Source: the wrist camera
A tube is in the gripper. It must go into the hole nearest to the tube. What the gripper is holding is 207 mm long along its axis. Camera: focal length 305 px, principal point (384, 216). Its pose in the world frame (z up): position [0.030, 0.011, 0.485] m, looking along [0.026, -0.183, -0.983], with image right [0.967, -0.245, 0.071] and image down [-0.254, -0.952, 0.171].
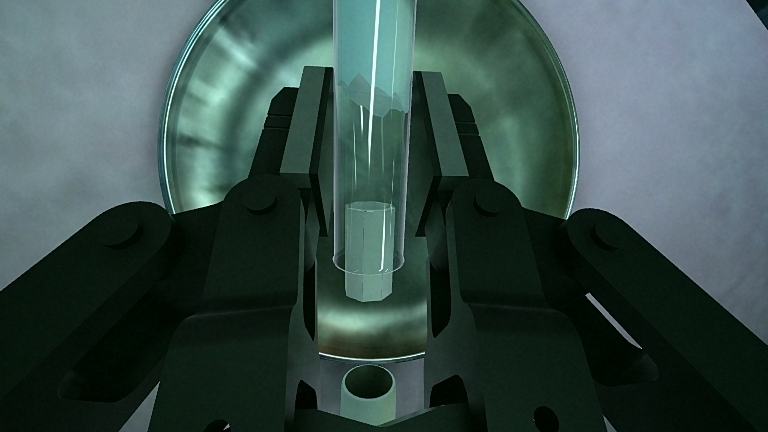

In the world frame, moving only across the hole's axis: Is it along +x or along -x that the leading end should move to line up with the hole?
+x

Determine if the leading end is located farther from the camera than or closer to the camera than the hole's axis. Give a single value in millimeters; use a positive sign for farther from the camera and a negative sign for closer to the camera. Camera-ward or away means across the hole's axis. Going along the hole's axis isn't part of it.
-3.6

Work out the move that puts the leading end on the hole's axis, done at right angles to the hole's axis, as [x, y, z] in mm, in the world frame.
[1.1, -0.3, -3.6]

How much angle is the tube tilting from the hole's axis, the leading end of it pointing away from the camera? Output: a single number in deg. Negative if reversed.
4

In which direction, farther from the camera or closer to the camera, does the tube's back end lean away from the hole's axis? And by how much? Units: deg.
Closer, 4°

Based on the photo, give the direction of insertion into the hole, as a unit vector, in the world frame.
[-0.28, -0.96, 0.00]

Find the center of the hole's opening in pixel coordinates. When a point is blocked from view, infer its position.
(368, 380)

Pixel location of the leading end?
(368, 289)

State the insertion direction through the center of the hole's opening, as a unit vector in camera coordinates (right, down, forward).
[-0.03, 0.98, 0.17]

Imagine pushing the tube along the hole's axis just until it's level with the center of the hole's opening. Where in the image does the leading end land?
(365, 388)

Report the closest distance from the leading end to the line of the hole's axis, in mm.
3.7 mm
